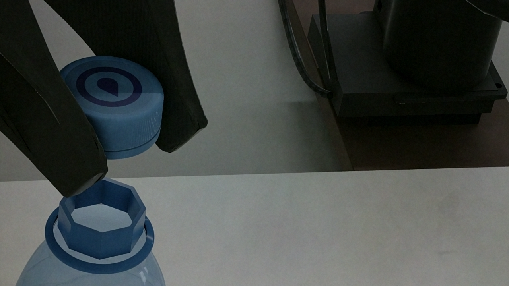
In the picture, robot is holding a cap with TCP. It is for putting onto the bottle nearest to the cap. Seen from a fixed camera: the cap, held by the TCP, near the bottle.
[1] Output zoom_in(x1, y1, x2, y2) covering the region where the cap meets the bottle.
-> zoom_in(0, 6, 280, 286)
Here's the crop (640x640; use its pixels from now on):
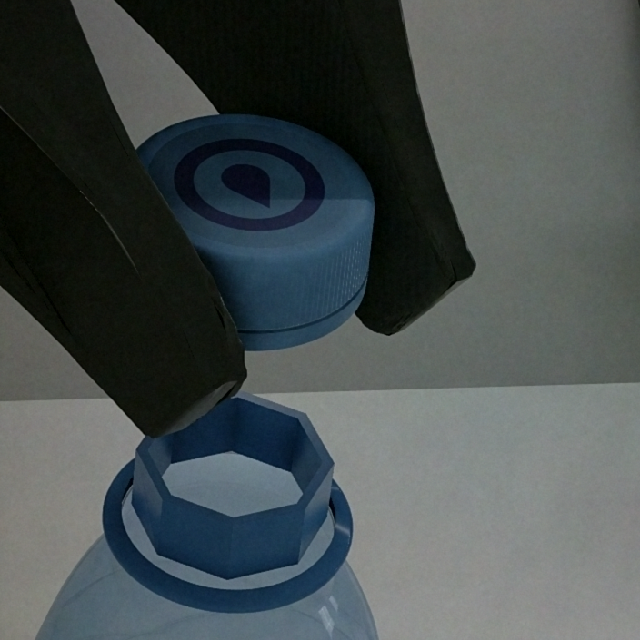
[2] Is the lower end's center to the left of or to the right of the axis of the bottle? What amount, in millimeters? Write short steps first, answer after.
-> Lower end at (238, 269), bottle at (235, 455)
Gap along the axis ≈ 33.1 mm
Pushed straight on, it lands at (218, 464)
Its miss has a component of 16.3 px left
Scale that way ≈ 7.79 px/mm
Offset = 16.3 / 7.79 = 2.1 mm
=> 2.1 mm left
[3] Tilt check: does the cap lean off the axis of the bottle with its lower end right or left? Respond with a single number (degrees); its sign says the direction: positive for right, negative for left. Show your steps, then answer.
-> Lower end at (238, 269)
10 mm back along its center line: (246, 205)
If it were straight, that would be at (245, 207)
The difference has a component of 1.0 px right
At about 8.33 px/mm, that's 1.0 / 8.33 = 0.1 mm
Its top leans asin(0.1 / 10) = 1° that way, so its lower end points left
=> -1
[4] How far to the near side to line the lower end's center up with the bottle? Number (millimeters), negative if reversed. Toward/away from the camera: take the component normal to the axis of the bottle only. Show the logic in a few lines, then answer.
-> Lower end at (238, 269), bottle at (235, 455)
Gap along the axis ≈ 33.1 mm
Pushed straight on, it lands at (218, 464)
Its miss has a component of 10.7 px to the near side
Scale that way ≈ 5.34 px/mm
Offset = 10.7 / 5.34 = 2.0 mm
=> -2.0
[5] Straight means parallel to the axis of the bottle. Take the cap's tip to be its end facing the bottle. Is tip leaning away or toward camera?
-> toward
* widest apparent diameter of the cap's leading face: 256 px
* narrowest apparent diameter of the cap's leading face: 158 px
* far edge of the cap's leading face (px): (247, 193)
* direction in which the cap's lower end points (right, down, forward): [-0.16, 0.77, 0.62]
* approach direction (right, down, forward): [-0.15, 0.75, 0.65]
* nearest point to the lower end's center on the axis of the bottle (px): (257, 261)
